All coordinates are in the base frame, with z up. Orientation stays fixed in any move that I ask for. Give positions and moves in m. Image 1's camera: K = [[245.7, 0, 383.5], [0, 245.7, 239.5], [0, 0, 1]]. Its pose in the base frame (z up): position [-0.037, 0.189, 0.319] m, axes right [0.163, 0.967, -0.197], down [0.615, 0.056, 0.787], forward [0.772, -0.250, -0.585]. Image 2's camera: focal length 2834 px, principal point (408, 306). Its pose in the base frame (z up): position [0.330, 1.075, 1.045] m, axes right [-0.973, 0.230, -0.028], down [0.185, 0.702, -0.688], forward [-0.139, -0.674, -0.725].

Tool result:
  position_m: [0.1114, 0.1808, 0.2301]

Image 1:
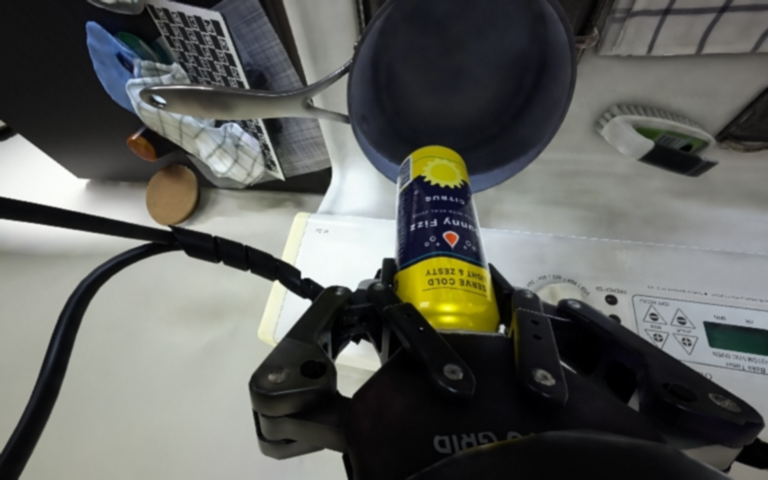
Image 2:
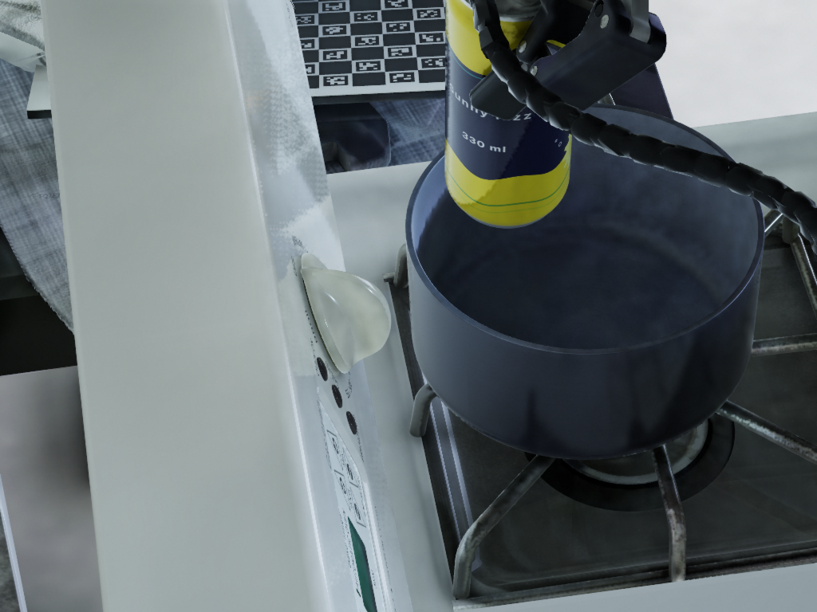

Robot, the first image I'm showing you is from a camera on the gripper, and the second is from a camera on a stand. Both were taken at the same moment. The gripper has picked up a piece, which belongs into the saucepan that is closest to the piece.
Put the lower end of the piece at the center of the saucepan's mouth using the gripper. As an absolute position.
[0.0774, 0.1927, 0.2095]
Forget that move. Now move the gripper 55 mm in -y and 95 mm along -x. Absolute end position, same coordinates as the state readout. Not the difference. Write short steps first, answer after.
Now at [0.1114, 0.1808, 0.2301]
Move by [-0.0950, -0.0550, 0.0000]
x: 0.1114 - 0.0950 = 0.0164
y: 0.1808 - 0.0550 = 0.1258
z: 0.2301 + 0.0000 = 0.2301
Answer: [0.0164, 0.1258, 0.2301]
